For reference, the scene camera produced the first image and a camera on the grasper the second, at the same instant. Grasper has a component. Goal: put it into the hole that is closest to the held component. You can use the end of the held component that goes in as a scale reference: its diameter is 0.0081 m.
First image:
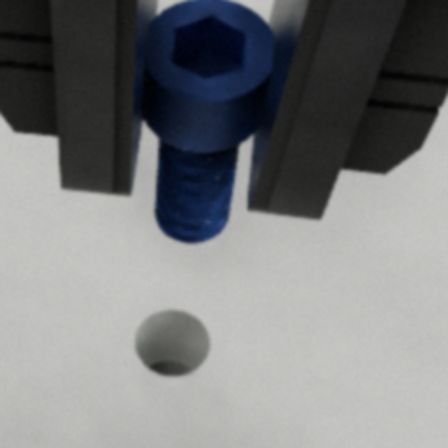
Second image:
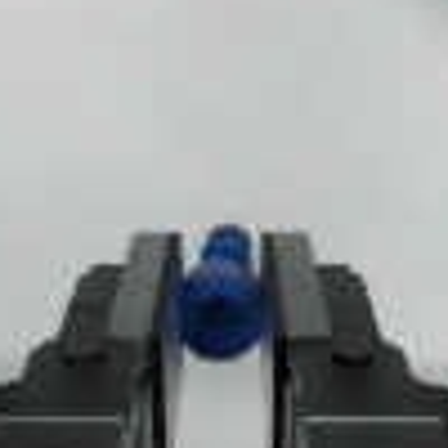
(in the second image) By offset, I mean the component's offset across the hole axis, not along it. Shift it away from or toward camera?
Away

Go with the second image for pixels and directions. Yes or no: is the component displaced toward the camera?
Yes
